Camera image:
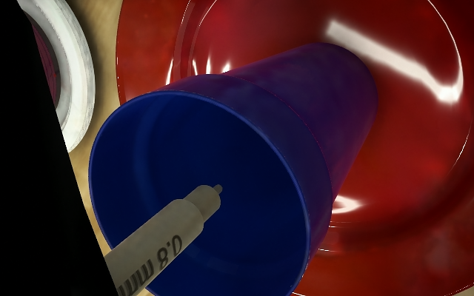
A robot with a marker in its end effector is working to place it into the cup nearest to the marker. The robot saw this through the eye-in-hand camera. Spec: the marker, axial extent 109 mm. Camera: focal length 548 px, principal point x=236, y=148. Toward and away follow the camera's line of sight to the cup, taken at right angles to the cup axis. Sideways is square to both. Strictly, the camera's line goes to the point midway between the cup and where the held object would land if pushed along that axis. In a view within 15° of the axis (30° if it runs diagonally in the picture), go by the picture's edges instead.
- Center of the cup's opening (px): x=190, y=213
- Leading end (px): x=220, y=187
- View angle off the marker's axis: 38°
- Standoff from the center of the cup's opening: 12.9 mm
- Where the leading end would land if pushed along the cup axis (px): x=239, y=170
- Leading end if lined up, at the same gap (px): x=170, y=230
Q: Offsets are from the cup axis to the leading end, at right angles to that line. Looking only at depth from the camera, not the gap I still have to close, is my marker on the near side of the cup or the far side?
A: It's on the near side.
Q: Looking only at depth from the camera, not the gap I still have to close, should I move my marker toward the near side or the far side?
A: Toward the far side.
